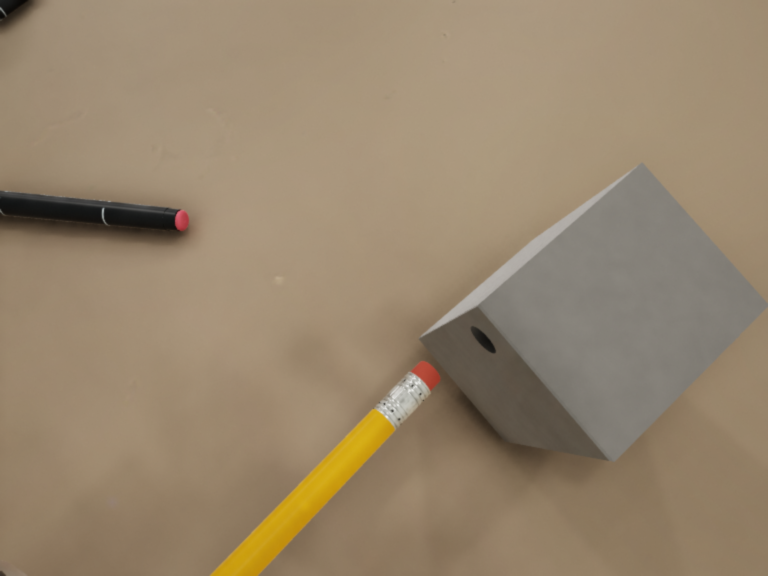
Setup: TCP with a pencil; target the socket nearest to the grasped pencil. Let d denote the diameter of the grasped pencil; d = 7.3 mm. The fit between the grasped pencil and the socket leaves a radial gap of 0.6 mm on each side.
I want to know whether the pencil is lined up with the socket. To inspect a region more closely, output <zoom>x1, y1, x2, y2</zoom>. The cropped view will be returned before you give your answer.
<zoom>290, 240, 520, 470</zoom>
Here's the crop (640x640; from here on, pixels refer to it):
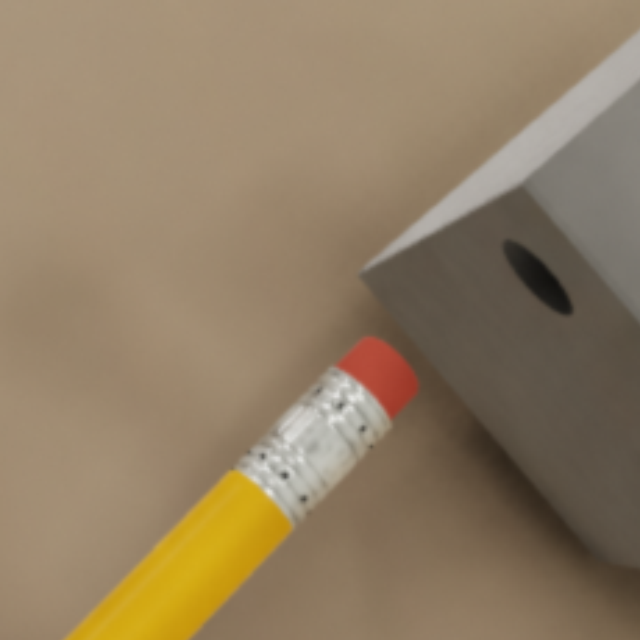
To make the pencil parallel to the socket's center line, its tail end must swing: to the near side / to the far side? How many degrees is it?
Far side, 6°
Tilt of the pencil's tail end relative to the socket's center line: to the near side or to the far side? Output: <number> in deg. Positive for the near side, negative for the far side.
6
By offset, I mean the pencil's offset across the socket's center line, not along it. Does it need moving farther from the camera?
No.
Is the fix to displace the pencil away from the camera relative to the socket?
No
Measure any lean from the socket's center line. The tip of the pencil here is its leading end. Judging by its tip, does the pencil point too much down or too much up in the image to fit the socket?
up
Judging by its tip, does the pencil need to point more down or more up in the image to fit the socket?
down
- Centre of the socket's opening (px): (537, 277)
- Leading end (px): (394, 361)
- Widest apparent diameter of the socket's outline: 100 px
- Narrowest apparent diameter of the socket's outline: 28 px
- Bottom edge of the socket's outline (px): (570, 315)
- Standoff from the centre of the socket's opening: 13.3 mm
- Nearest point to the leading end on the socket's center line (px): (423, 378)
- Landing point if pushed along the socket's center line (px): (505, 263)
